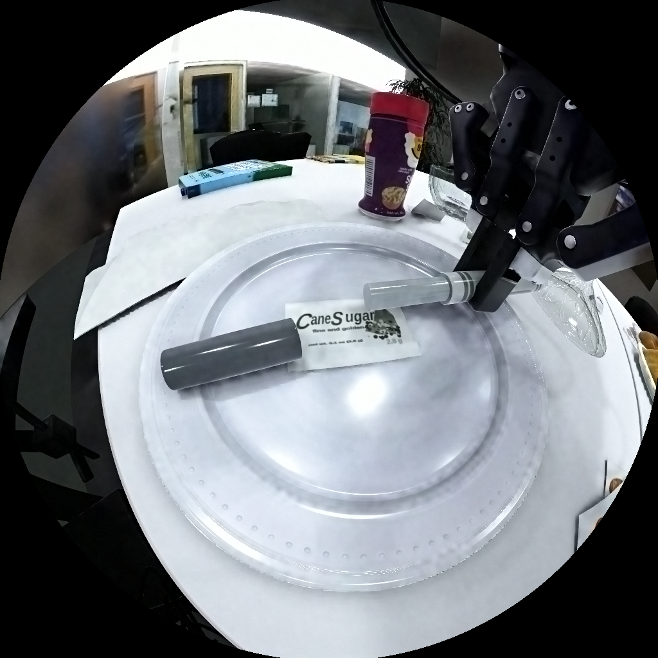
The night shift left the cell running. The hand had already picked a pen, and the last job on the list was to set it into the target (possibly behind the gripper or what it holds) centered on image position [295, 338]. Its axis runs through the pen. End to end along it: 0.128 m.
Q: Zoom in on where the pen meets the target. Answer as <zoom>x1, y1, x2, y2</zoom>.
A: <zoom>180, 180, 460, 460</zoom>
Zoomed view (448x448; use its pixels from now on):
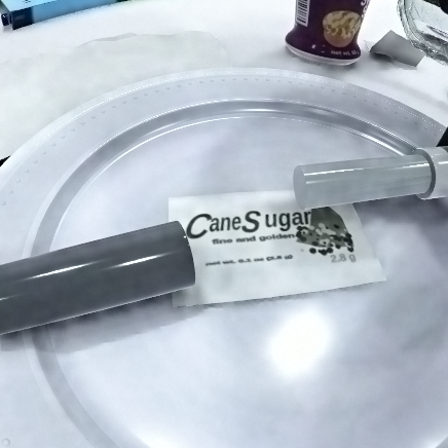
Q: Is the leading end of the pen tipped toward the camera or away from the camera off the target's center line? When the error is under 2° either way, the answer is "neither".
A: Away
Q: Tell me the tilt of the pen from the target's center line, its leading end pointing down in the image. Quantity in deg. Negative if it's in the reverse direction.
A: -4.5
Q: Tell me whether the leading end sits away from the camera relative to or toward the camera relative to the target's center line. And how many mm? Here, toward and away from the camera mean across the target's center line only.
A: 0.7 mm toward
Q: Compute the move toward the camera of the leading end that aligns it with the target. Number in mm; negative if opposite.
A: -0.7
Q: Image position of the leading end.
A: (299, 187)
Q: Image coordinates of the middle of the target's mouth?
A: (184, 253)
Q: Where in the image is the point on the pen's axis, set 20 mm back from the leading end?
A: (371, 179)
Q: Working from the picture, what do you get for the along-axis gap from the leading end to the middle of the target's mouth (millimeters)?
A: 30.9
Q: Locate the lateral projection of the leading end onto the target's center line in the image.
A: (306, 222)
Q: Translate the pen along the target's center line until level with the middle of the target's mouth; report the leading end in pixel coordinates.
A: (175, 214)
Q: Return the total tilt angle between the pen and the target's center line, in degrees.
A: 14.3
